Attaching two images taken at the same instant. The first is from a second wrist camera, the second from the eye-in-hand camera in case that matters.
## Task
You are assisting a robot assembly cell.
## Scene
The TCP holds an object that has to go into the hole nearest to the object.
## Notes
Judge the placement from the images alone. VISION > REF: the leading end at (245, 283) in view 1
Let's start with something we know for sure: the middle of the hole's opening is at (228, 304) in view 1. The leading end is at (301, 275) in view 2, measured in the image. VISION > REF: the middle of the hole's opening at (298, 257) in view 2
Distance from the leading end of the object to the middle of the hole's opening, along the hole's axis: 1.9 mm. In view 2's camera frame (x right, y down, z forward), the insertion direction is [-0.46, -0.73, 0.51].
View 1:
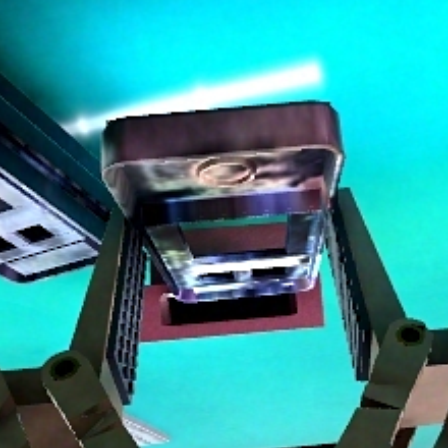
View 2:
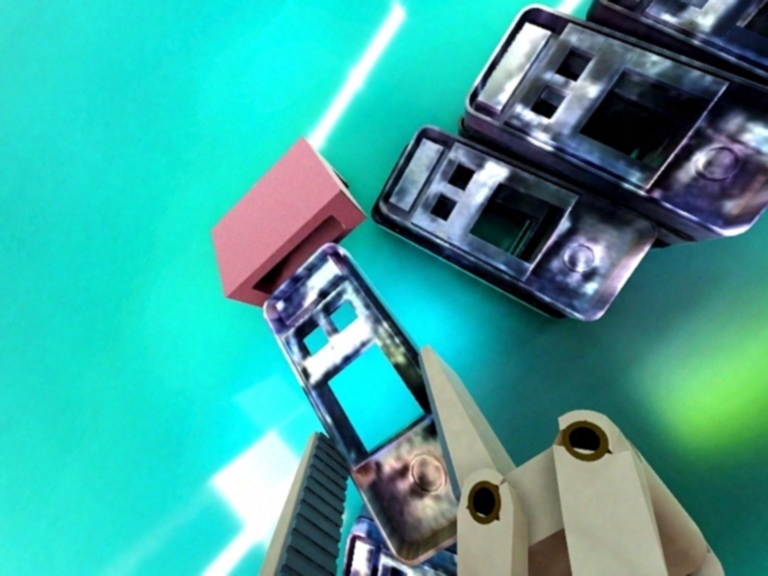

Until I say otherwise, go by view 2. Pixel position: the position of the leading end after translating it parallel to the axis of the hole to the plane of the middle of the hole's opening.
(300, 272)
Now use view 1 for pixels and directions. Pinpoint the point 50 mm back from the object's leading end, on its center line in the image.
(238, 244)
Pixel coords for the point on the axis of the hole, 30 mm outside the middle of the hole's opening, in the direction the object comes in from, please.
(227, 303)
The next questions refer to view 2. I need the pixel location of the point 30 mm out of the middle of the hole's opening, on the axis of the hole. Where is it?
(318, 302)
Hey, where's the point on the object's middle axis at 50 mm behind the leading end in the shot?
(350, 352)
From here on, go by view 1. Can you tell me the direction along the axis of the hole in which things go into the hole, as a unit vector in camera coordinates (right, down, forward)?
[-0.06, 0.08, 1.00]
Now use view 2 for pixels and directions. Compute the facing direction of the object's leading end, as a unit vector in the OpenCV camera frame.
[-0.57, -0.75, 0.32]
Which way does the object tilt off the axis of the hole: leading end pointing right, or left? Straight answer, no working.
Left
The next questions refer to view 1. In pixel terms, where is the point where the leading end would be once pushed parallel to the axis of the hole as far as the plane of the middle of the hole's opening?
(245, 283)
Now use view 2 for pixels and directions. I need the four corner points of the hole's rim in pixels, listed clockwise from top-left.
(250, 288), (330, 213), (346, 227), (271, 295)
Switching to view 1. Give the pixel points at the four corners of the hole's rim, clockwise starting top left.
(159, 294), (294, 283), (297, 314), (161, 326)
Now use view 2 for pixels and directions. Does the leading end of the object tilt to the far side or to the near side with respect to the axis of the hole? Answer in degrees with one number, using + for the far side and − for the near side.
-10
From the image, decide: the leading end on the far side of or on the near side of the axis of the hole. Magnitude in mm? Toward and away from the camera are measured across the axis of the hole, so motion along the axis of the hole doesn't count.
Far side, 11.0 mm
